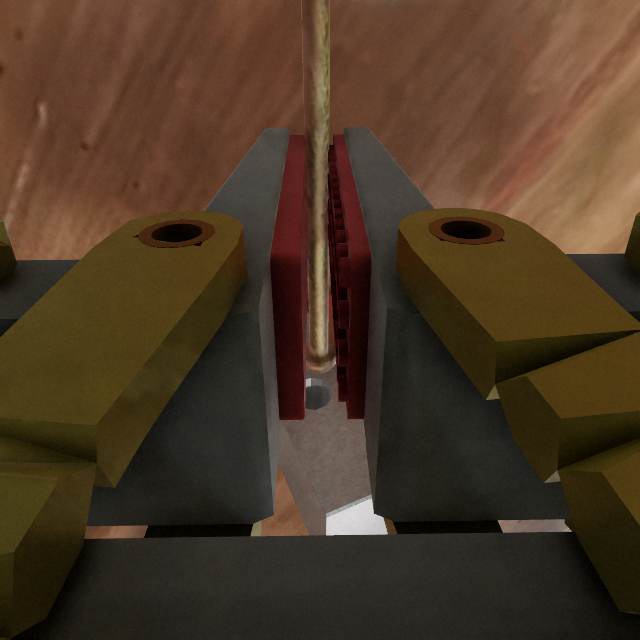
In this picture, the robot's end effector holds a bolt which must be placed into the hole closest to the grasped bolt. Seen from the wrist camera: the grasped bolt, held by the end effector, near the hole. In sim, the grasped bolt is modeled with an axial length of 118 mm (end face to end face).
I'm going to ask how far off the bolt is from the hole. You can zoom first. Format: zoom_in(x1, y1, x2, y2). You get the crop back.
zoom_in(220, 230, 430, 440)
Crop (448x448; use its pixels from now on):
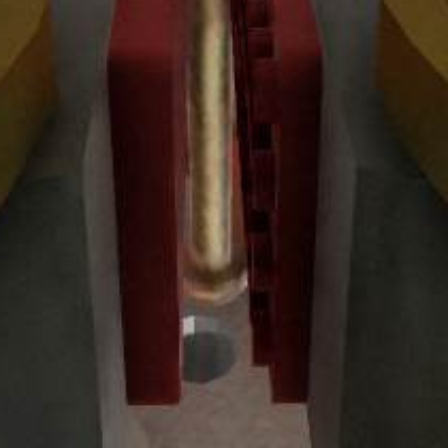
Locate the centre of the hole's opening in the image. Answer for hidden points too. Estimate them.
(197, 348)
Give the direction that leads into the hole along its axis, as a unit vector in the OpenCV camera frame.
[0.00, 0.70, 0.72]
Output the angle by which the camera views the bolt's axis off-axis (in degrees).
44
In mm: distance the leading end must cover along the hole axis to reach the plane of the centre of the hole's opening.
12.0 mm
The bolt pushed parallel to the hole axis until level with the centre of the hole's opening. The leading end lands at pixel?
(211, 344)
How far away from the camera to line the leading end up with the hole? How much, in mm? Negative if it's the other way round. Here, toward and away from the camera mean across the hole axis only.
-0.7
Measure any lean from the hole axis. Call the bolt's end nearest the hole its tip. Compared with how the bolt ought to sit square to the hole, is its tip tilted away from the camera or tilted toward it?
Toward it
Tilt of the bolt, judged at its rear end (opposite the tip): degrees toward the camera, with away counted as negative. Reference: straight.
-5°
